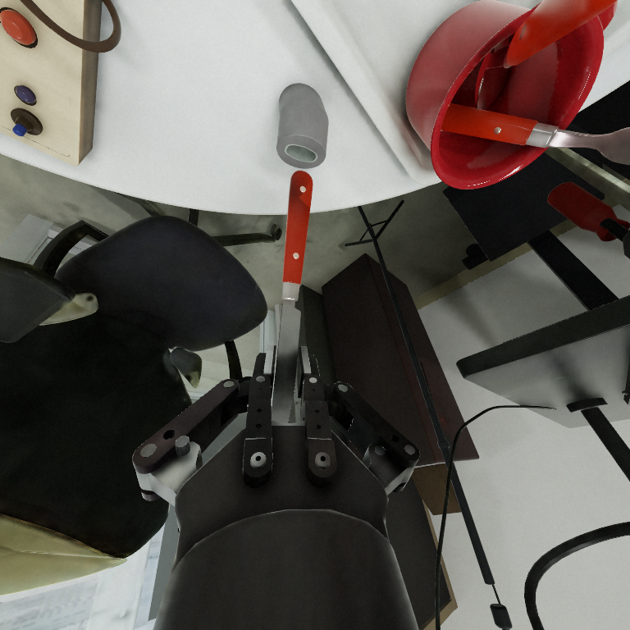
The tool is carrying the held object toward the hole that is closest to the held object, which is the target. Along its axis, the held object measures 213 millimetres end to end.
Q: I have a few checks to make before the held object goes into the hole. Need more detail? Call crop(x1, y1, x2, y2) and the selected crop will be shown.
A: crop(210, 110, 350, 250)
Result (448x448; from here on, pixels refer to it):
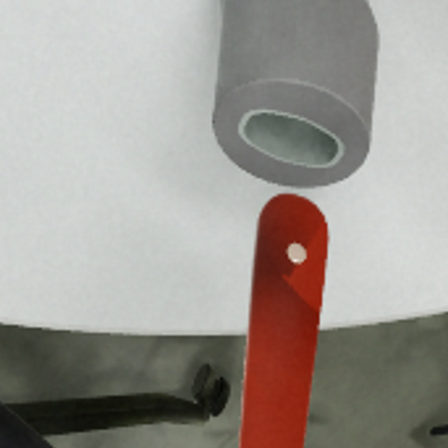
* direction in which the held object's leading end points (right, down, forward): [0.10, -0.99, 0.04]
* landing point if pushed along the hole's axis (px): x=301, y=140

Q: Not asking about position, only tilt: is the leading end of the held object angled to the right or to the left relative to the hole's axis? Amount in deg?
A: right, 1°
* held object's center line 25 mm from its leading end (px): x=286, y=298
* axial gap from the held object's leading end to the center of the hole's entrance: 14.1 mm
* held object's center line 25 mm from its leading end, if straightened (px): x=287, y=299
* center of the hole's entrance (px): x=291, y=140
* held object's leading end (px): x=296, y=197
